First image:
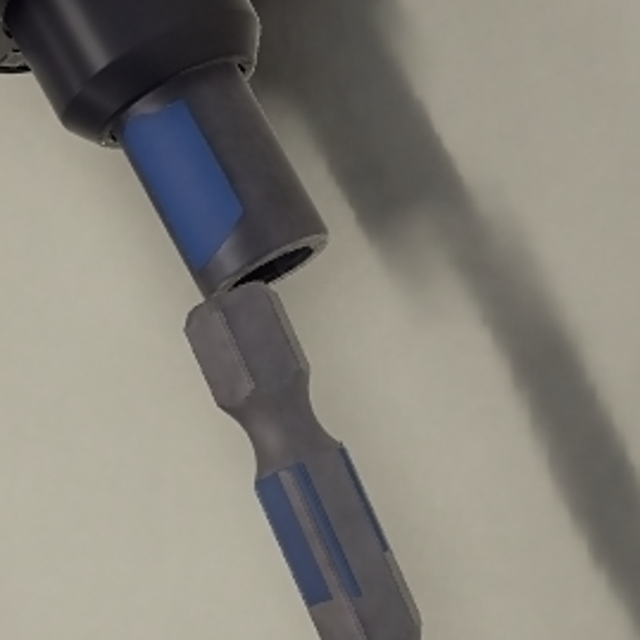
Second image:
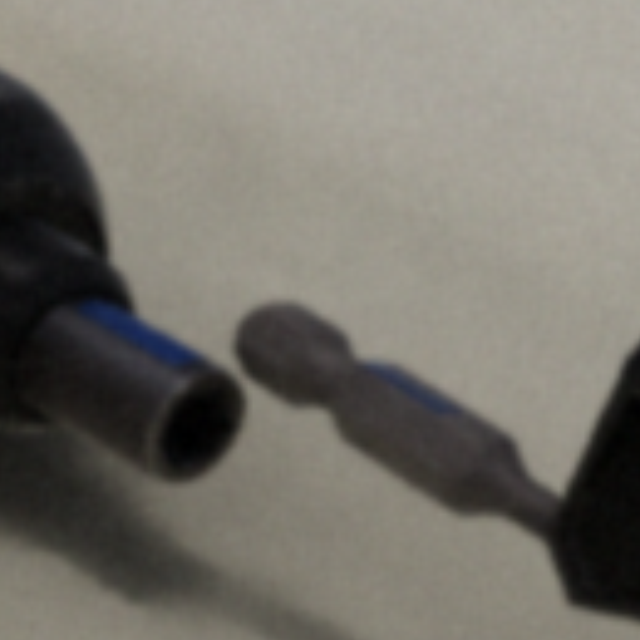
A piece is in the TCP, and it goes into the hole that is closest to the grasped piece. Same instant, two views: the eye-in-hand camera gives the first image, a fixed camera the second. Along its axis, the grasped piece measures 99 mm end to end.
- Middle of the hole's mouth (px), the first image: (270, 271)
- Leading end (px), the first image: (224, 296)
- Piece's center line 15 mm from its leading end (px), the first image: (314, 499)
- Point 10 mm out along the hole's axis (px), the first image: (336, 391)
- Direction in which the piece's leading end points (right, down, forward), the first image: [-0.40, -0.91, 0.01]
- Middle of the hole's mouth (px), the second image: (199, 429)
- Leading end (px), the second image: (262, 333)
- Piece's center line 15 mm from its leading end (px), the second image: (389, 414)
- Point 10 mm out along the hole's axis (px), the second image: (290, 482)
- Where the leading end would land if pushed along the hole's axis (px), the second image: (247, 325)
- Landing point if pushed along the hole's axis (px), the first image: (213, 275)

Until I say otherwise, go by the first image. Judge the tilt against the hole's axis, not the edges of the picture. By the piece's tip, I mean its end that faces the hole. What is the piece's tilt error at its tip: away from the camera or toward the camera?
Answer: The tip is off by 4.0° toward the camera.

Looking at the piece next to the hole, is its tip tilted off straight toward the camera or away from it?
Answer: Its tip is tilted off toward the camera.

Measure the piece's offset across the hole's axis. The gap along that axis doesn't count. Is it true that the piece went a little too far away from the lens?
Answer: No

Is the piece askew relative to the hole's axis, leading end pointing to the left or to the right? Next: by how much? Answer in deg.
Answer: Right, 4.8°

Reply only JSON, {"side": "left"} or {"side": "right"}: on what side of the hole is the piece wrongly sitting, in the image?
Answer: {"side": "left"}
